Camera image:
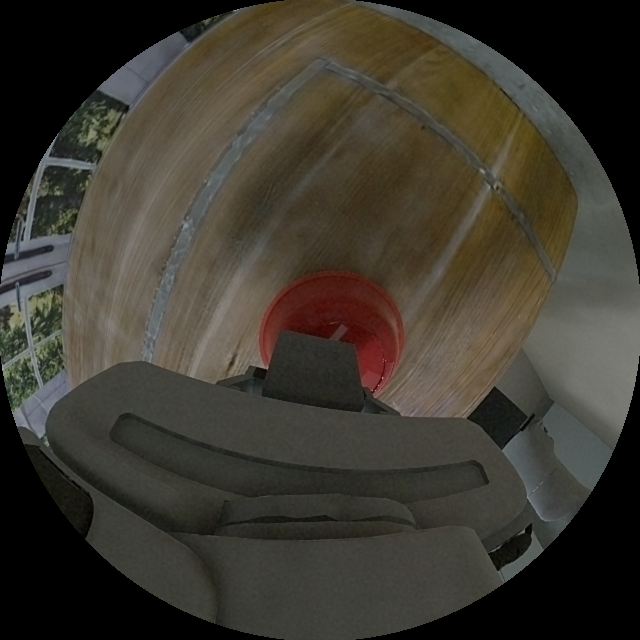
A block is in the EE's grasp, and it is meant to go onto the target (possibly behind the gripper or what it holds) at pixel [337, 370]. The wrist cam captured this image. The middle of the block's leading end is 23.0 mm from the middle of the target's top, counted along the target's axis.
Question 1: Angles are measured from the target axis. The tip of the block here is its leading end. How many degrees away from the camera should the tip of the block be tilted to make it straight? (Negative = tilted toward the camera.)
14°

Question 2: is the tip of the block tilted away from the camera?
no

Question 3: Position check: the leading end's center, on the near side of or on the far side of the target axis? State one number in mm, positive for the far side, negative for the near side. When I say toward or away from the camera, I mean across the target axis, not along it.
-20

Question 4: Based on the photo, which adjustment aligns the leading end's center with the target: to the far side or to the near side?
Far side

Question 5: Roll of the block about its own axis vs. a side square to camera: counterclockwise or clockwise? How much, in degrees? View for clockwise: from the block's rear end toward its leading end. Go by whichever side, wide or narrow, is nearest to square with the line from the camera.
Clockwise, 8°
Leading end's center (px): (310, 364)
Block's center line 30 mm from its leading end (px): (307, 395)
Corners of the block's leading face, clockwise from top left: (279, 328), (355, 344), (334, 392), (271, 380)
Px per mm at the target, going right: 1.1
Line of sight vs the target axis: 30°
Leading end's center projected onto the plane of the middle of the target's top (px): (310, 351)
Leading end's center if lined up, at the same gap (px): (339, 384)
